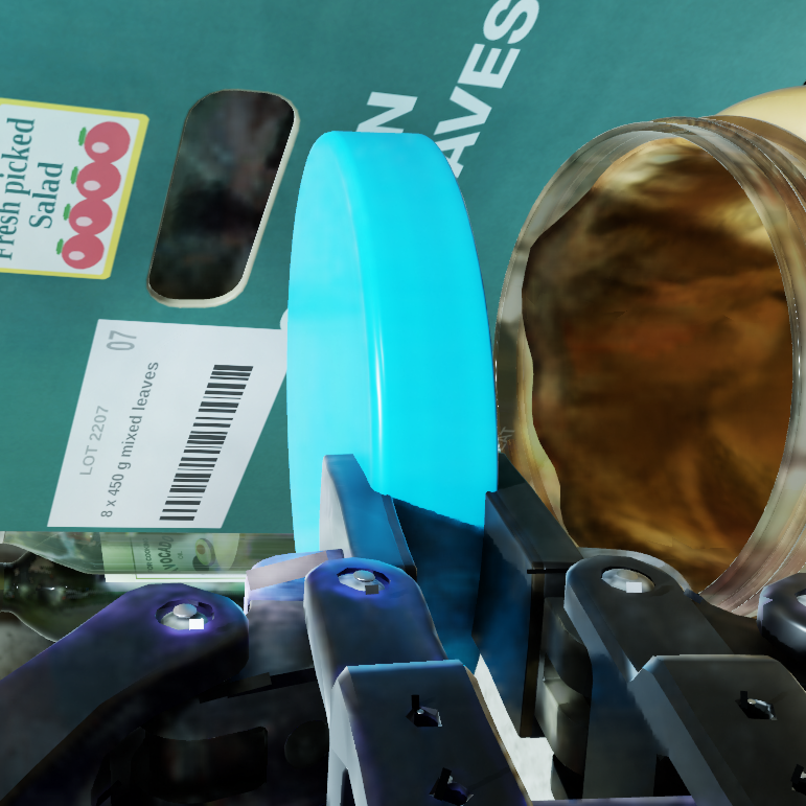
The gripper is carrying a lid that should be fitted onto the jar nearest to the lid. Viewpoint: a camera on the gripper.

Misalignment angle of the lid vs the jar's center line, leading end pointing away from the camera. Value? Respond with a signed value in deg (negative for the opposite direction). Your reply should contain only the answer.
-11.8
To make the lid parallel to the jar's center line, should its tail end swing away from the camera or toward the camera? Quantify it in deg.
Toward, 11.8°
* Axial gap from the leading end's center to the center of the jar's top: 0.0335 m
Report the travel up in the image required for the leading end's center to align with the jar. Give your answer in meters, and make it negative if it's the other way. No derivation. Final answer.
+0.0098
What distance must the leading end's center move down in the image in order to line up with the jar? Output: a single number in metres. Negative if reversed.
-0.0098
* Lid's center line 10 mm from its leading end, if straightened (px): (359, 414)
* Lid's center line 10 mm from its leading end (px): (355, 417)
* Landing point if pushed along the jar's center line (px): (589, 422)
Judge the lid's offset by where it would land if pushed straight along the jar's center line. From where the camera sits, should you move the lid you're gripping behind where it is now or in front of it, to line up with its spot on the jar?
In front
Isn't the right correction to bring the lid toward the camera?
Yes
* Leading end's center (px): (415, 416)
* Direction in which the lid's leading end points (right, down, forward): [0.99, -0.01, 0.10]
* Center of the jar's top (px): (614, 366)
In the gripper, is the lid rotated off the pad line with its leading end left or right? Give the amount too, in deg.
Right, 87.5°
